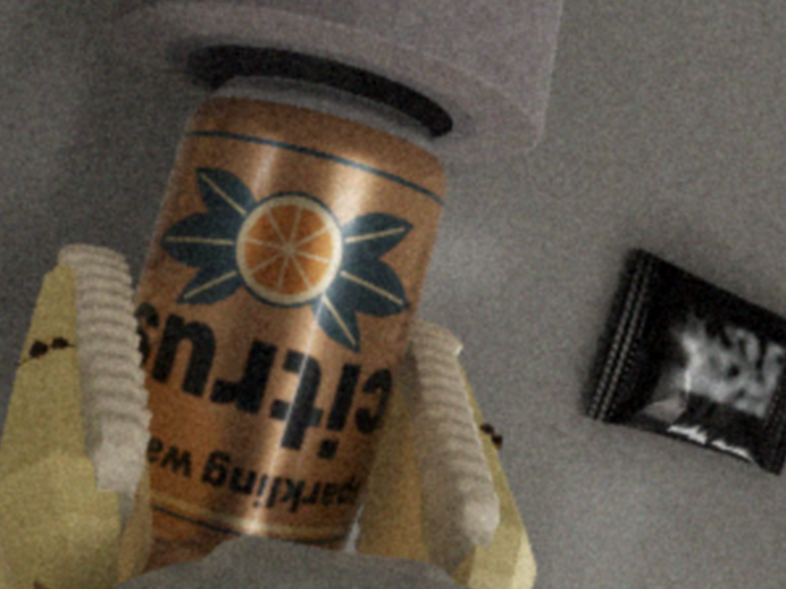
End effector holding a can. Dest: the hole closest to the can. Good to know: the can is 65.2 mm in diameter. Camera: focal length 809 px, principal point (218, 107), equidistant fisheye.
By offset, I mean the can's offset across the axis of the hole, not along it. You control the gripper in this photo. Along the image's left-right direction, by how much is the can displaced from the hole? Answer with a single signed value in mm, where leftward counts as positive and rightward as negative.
-3.2 mm

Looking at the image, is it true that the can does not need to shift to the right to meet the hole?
Yes

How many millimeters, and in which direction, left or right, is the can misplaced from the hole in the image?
3.2 mm, right
